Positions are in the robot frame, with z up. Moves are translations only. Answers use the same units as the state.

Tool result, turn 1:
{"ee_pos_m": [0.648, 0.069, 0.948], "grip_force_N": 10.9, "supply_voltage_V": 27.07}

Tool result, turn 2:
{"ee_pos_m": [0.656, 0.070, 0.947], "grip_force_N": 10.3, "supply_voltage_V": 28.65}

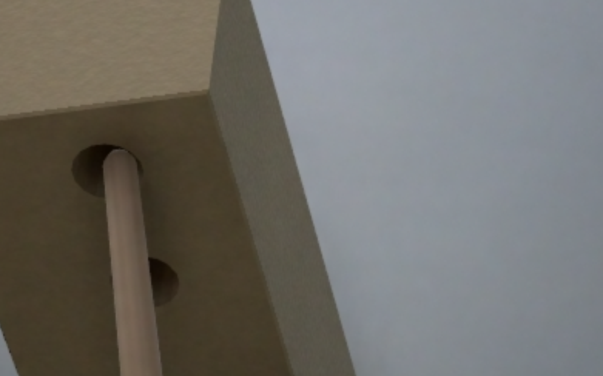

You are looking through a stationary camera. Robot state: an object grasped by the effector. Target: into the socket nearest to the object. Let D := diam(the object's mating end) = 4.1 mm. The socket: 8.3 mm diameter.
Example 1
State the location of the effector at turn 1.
[0.648, 0.069, 0.948]
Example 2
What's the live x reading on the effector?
0.656
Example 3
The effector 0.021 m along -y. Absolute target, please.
[0.656, 0.049, 0.947]
